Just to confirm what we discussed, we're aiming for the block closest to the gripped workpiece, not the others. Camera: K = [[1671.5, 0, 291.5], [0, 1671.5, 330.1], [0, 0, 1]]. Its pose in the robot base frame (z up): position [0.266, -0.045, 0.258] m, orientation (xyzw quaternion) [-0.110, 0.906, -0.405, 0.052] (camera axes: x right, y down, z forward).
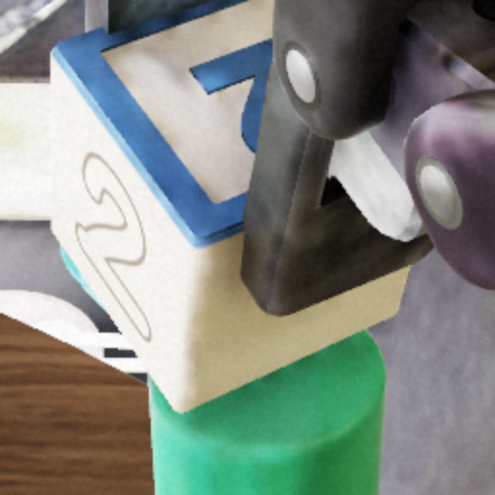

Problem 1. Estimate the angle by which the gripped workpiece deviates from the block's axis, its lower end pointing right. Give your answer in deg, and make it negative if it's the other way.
-6.2
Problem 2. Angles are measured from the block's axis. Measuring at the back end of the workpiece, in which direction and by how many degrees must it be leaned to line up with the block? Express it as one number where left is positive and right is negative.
+6.2°
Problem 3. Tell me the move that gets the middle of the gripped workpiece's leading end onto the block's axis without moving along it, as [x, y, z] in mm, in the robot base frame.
[-6.6, 5.3, 0.0]
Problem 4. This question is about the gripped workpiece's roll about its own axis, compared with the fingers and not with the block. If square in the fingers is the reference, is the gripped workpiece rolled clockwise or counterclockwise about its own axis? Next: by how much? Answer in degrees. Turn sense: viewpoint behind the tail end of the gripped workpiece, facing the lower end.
1.0° counterclockwise
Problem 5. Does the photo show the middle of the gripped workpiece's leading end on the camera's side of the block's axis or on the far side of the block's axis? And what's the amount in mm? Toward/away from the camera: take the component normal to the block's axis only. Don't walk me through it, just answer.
6.9 mm to the far side
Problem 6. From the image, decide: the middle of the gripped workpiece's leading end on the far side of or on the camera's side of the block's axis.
far side
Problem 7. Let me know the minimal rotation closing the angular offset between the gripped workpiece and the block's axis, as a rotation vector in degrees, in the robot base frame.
[10, 9, 0]
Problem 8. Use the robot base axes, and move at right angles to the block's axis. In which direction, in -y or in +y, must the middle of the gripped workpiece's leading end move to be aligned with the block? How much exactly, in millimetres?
5.3 mm +y
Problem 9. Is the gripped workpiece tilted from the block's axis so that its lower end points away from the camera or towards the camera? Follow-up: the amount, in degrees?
12.4° away
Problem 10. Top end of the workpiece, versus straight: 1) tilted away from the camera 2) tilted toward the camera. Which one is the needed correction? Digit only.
1
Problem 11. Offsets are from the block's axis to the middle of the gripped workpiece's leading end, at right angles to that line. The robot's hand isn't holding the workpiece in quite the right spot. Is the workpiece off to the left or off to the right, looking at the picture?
It's off to the left.
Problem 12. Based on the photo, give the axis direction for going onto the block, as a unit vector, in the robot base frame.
[0.00, 0.00, -1.00]
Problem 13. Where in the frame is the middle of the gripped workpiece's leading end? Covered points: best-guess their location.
(223, 273)
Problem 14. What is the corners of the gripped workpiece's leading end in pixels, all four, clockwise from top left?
(48, 229), (264, 144), (400, 316), (177, 419)
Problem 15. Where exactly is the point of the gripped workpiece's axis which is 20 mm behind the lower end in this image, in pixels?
(238, 161)
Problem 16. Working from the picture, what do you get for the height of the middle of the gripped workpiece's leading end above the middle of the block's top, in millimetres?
8.8
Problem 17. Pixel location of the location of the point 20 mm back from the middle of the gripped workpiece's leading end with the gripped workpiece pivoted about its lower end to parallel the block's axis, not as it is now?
(217, 134)
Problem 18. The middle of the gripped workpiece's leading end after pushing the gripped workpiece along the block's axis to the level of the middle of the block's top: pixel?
(225, 328)
